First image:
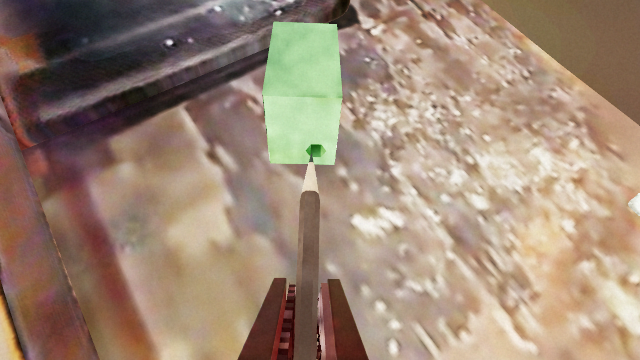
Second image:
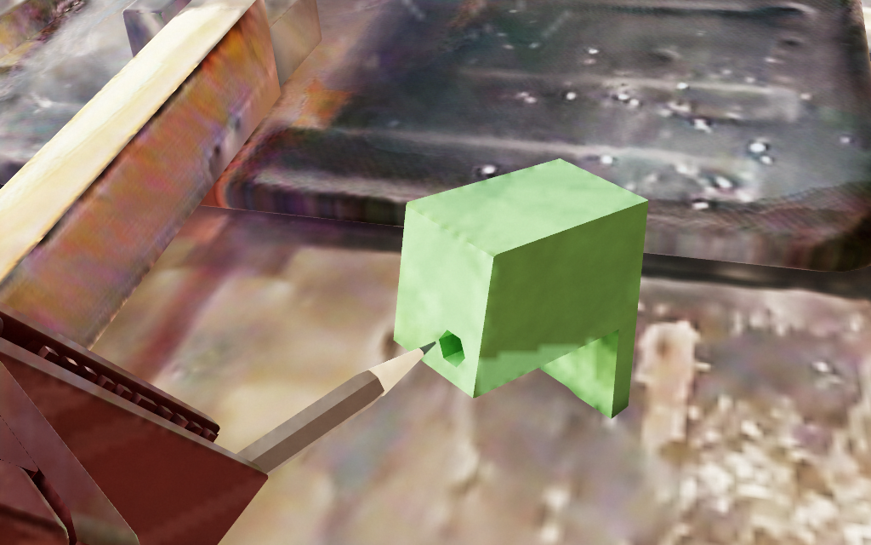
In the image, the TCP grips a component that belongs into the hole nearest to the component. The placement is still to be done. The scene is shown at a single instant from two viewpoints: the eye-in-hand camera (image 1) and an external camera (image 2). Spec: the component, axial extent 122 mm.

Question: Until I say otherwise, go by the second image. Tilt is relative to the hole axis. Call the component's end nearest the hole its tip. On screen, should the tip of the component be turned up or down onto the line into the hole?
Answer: down
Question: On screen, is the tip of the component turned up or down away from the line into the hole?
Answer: up
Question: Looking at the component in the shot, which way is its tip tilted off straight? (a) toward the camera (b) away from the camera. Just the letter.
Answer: a
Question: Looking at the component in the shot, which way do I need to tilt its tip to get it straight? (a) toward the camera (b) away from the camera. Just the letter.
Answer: b
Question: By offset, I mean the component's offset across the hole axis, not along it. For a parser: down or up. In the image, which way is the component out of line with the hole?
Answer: up
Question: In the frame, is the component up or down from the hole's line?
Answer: It's up from the line in the frame.
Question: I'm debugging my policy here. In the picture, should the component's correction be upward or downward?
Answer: Downward
